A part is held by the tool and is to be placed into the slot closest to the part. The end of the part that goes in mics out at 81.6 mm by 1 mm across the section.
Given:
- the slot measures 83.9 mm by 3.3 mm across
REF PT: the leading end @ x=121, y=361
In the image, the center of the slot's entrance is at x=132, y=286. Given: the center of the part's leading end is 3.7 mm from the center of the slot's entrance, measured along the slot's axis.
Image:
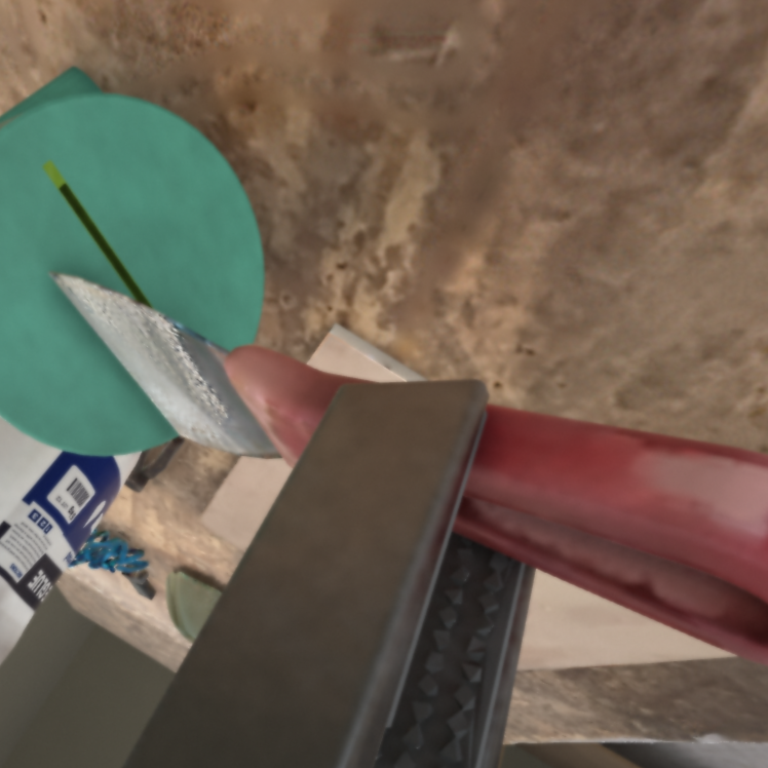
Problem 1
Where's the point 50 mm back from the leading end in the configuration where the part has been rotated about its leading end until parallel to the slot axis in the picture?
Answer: x=198, y=387
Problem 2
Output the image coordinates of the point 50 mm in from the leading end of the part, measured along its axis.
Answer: x=191, y=384
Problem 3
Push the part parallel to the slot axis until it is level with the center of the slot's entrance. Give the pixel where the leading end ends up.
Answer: x=116, y=359
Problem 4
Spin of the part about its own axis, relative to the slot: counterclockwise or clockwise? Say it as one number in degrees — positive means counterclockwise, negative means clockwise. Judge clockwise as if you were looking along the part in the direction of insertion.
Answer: 0
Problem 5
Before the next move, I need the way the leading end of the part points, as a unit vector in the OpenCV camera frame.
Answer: [-0.59, -0.17, 0.79]
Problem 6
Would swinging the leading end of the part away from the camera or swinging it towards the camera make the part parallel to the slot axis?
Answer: towards
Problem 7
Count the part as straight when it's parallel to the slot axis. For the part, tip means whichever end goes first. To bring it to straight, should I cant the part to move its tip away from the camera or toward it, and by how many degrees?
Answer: Tip toward the camera, 3°
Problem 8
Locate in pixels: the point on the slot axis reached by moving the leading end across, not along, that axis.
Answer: x=137, y=287
